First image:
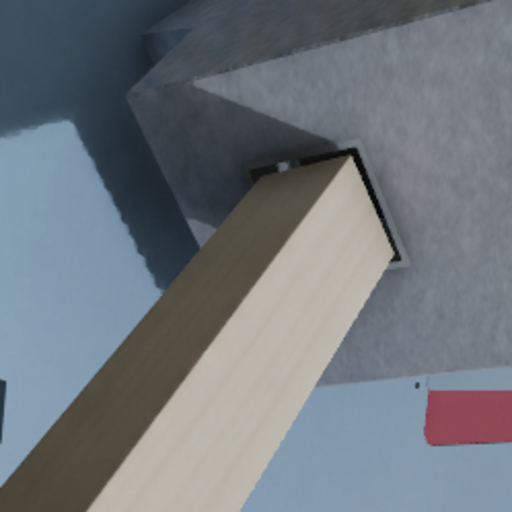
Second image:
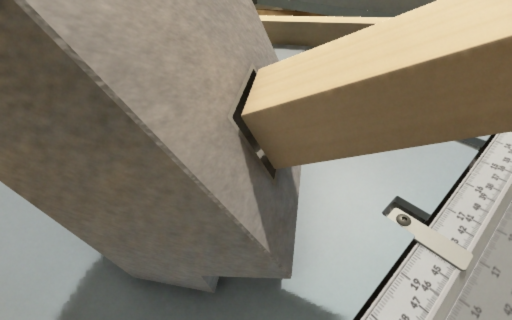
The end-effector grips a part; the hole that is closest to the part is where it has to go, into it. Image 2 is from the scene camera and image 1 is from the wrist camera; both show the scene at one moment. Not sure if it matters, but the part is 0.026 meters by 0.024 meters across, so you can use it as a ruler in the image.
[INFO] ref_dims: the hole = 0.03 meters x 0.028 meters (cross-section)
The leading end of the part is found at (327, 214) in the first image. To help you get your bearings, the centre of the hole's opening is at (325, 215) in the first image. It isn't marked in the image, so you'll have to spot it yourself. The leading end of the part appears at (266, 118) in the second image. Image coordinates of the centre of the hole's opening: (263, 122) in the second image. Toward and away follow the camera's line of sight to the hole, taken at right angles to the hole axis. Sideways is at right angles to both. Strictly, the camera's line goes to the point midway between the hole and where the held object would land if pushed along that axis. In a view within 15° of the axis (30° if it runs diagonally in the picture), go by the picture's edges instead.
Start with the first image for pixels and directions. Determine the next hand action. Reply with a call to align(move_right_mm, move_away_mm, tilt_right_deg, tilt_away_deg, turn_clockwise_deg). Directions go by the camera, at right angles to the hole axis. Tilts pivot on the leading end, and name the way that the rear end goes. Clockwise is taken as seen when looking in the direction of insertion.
align(-0.4, 2.1, 2, 0, 2)
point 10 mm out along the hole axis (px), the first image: (310, 238)
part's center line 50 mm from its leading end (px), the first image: (237, 341)
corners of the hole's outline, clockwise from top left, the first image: (248, 170), (356, 146), (402, 260), (297, 277)
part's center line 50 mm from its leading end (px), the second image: (447, 69)
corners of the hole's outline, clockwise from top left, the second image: (253, 68), (283, 126), (274, 180), (232, 117)
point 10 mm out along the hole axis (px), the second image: (289, 114)
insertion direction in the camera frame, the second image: [-0.87, 0.20, 0.46]
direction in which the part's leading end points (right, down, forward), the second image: [-0.87, 0.16, 0.46]
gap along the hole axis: 2.1 mm
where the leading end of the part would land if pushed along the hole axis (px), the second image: (260, 120)
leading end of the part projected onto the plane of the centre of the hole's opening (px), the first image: (330, 210)
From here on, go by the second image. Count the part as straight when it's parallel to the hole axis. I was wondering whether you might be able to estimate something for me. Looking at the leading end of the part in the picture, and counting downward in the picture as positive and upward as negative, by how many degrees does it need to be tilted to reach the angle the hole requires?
+2.0°
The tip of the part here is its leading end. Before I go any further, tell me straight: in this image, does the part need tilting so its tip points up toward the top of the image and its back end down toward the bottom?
No
